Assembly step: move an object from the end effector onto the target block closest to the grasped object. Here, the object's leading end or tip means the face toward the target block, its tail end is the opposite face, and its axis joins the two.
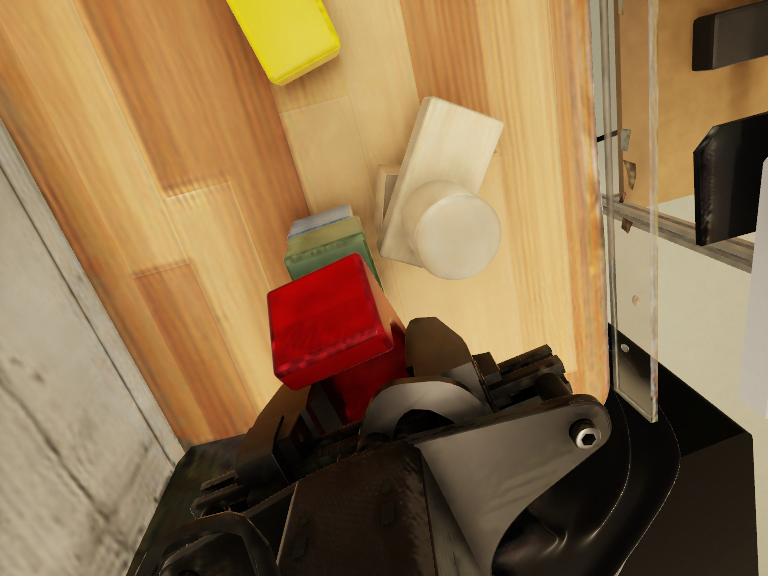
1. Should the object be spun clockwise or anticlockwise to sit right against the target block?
clockwise

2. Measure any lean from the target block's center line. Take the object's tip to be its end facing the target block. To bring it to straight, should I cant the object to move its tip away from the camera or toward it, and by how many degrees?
Tip away from the camera, 25°

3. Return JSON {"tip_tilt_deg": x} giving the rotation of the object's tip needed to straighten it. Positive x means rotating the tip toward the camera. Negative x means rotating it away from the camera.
{"tip_tilt_deg": -25}

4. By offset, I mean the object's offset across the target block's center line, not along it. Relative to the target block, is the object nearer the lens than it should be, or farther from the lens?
Nearer

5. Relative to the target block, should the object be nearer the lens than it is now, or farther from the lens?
Farther

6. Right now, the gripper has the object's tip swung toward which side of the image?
Left

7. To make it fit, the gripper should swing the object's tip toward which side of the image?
Right

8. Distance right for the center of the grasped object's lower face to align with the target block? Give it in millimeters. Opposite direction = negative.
0.1

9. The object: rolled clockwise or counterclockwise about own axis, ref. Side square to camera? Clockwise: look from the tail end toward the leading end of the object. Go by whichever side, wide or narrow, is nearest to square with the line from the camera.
Counterclockwise

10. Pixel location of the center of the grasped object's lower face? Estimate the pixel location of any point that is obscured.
(352, 324)

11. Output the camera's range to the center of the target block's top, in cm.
16.8 cm

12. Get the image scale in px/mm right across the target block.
2.7

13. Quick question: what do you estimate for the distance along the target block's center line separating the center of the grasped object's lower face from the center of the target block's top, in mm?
17.2 mm

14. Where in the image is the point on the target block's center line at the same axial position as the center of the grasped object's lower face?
(354, 342)

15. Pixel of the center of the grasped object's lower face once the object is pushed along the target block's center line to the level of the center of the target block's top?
(350, 302)

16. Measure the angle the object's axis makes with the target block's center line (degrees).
26°
